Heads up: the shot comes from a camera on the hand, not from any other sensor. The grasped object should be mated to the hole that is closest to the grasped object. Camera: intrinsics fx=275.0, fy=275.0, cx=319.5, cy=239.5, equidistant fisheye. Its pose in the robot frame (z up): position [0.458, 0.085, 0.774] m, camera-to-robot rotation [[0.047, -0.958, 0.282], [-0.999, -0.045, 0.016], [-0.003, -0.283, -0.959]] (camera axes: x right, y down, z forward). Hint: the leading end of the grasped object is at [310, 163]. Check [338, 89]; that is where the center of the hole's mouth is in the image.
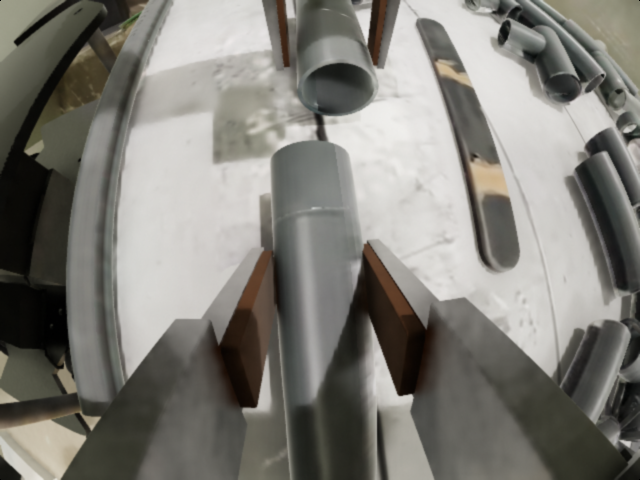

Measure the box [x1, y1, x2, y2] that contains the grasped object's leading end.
[270, 140, 350, 181]

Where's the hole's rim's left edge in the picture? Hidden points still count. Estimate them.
[301, 93]

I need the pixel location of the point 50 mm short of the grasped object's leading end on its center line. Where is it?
[320, 318]

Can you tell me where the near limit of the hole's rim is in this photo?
[337, 62]

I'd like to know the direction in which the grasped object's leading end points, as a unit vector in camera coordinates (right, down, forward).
[-0.07, -0.97, 0.25]

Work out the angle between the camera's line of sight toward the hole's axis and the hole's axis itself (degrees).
44 deg

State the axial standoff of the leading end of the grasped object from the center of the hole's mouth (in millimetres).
35 mm

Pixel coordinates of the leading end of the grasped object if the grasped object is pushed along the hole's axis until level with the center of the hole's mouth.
[306, 90]

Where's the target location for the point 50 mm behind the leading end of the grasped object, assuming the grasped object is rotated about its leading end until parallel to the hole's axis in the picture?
[319, 318]

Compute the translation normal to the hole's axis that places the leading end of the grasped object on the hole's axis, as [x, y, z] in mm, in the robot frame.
[1.3, -12.5, -0.1]

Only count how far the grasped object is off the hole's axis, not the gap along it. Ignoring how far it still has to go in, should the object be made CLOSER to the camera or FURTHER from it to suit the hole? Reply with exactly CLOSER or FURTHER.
FURTHER

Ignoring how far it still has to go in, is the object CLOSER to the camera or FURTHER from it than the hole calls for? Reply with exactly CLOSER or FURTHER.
CLOSER

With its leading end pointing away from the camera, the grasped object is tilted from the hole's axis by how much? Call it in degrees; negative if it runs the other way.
-1

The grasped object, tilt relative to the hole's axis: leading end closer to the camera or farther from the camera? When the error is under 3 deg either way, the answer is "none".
none

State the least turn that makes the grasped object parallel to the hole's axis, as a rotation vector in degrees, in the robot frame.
[0, 1, -1]

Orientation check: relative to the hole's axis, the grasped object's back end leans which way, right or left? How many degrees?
0 deg
